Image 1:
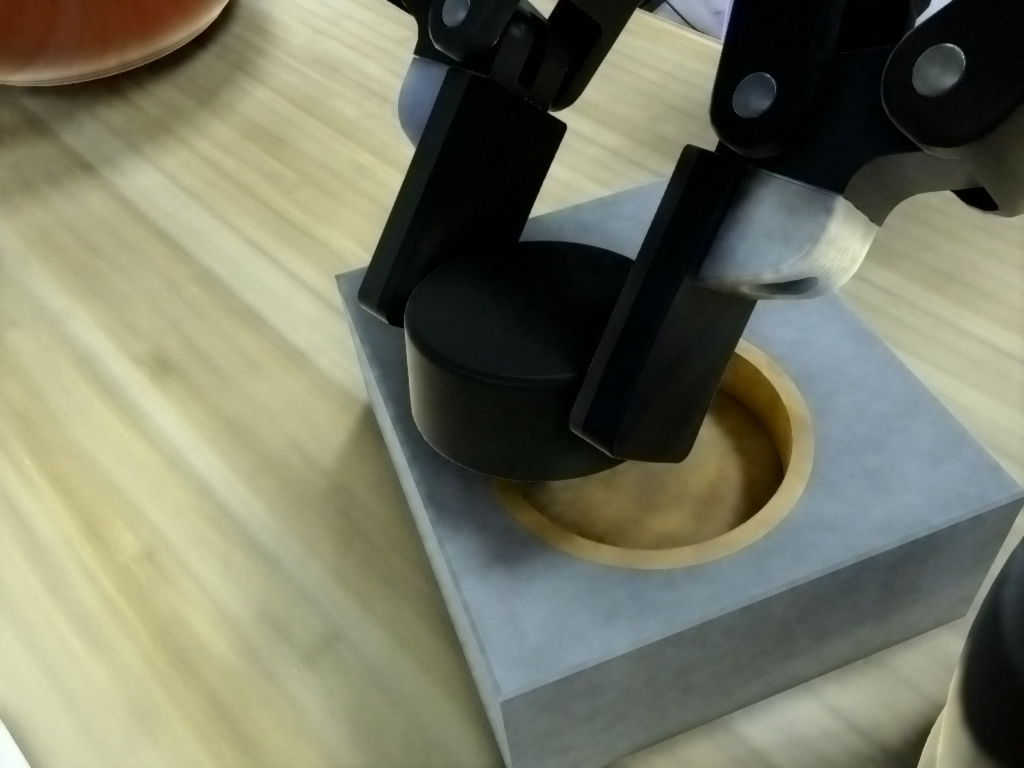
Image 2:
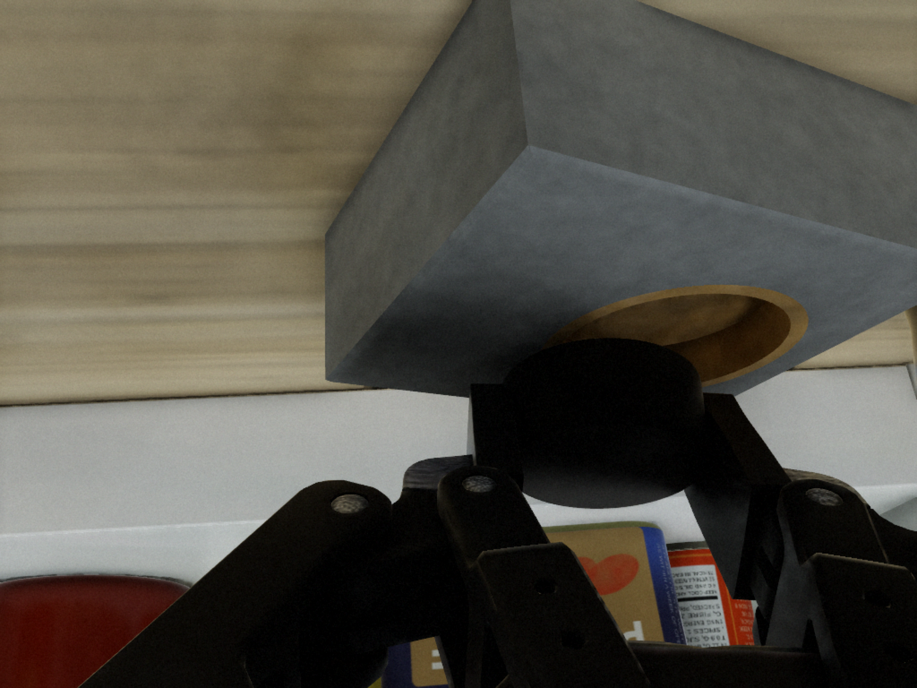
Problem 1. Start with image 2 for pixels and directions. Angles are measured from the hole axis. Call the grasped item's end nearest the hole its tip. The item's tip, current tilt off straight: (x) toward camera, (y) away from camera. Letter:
y
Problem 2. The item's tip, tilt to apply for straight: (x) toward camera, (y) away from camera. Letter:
x
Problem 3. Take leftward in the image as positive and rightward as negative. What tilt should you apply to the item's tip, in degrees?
3°
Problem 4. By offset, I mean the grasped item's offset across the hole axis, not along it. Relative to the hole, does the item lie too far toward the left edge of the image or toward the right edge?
It lies too far toward the left edge.
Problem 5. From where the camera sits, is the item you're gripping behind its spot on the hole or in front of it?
Behind
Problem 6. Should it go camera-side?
Yes.
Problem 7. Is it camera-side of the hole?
No.
